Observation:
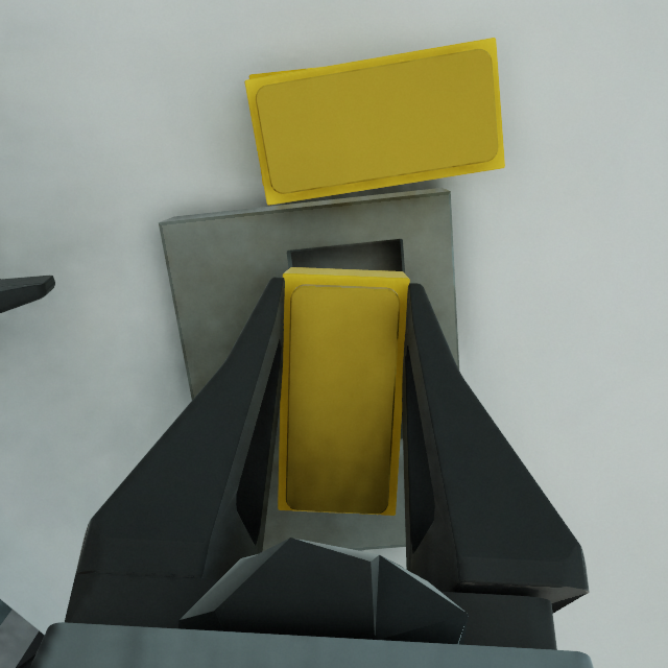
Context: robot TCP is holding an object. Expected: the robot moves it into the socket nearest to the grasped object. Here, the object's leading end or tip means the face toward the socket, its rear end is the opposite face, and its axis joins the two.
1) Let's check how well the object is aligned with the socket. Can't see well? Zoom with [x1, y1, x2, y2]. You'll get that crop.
[180, 200, 540, 560]
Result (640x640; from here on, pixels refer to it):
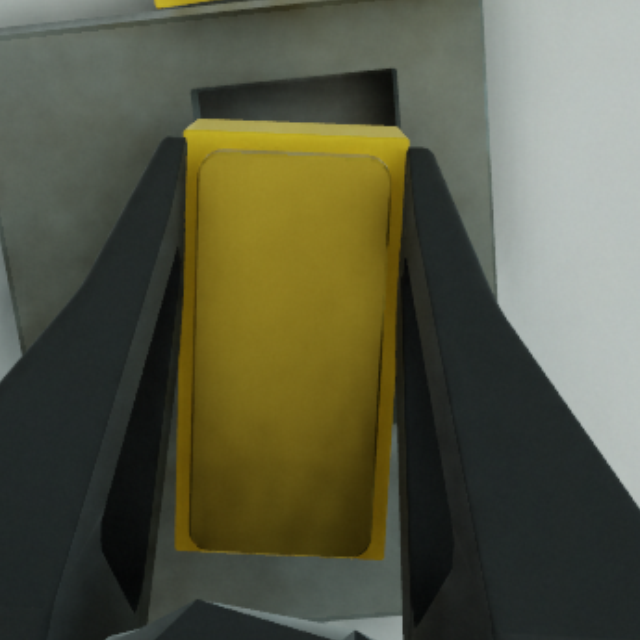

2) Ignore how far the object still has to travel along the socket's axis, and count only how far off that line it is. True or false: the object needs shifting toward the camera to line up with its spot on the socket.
True

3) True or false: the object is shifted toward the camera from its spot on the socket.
False

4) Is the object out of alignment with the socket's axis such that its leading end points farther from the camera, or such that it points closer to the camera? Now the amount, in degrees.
6 degrees farther

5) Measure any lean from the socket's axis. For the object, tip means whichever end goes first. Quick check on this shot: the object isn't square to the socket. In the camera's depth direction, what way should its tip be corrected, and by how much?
Toward the camera, 6°

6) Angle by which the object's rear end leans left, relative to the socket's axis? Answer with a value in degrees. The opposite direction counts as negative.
0

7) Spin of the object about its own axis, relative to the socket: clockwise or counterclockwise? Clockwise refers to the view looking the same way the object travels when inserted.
clockwise

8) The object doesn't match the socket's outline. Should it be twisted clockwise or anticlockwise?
anticlockwise

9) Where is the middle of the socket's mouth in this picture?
(311, 262)

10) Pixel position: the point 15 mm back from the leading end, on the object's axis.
(287, 345)

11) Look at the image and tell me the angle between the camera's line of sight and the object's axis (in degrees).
15

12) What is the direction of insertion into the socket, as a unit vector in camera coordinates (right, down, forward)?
[0.02, -0.29, 0.96]

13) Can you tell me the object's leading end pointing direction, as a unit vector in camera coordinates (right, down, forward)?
[0.03, -0.19, 0.98]

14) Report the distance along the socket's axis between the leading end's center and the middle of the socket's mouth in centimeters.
2.59 cm

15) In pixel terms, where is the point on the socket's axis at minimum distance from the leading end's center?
(313, 312)

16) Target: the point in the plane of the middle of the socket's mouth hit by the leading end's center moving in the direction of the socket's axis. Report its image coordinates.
(290, 267)
